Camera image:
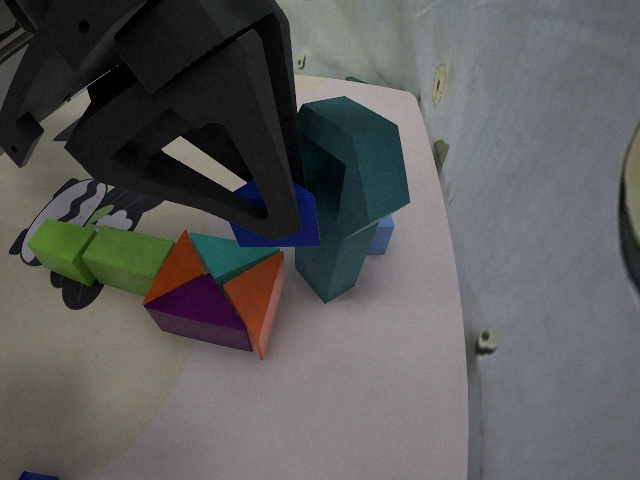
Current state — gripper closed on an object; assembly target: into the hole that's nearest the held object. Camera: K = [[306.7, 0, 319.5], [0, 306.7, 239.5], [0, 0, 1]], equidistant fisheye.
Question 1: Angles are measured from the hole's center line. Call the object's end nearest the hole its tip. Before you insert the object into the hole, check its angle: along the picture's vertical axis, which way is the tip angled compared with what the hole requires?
Up
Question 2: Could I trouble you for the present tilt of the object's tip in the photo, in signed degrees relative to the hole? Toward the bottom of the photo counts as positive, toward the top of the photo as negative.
-9°
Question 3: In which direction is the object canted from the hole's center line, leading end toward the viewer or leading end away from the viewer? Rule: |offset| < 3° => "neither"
neither
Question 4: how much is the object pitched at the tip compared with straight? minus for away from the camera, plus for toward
+2°
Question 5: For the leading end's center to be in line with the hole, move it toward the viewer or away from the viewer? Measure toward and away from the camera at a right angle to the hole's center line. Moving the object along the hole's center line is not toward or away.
Toward
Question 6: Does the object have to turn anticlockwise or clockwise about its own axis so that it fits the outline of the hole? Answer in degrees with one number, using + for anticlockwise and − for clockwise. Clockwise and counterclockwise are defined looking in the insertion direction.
-6
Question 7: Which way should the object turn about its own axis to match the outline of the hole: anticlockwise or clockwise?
Clockwise
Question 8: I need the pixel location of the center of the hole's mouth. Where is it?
(319, 177)
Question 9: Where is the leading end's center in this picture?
(297, 206)
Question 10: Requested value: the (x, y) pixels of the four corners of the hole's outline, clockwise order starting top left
(301, 132), (346, 165), (336, 223), (299, 187)
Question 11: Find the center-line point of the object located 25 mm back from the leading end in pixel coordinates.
(248, 238)
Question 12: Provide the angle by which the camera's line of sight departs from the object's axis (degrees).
67°
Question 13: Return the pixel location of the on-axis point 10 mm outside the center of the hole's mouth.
(299, 185)
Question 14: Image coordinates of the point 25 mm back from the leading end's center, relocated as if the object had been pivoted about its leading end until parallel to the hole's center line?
(244, 229)
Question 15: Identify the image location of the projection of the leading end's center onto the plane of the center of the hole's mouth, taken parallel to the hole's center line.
(317, 198)
